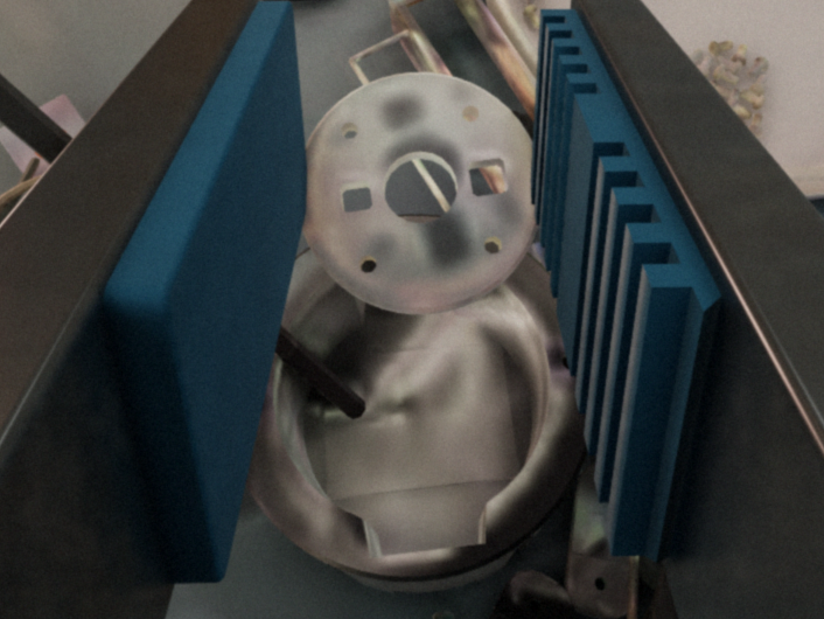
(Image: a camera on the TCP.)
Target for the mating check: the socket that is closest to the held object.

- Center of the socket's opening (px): (411, 378)
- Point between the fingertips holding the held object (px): (419, 103)
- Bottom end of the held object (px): (420, 193)
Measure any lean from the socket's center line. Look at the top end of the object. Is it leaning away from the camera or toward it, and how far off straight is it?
Toward the camera, 13.6 degrees
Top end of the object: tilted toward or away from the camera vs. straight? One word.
toward
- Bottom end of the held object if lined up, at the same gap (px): (397, 286)
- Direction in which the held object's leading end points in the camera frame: [-0.03, 0.24, 0.97]
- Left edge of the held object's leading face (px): (299, 206)
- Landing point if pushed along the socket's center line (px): (428, 306)
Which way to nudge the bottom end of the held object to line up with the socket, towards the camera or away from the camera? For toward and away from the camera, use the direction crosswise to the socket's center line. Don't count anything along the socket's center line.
Towards
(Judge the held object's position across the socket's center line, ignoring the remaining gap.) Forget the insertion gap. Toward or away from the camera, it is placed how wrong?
Too far away from the camera
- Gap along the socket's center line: 34.8 mm
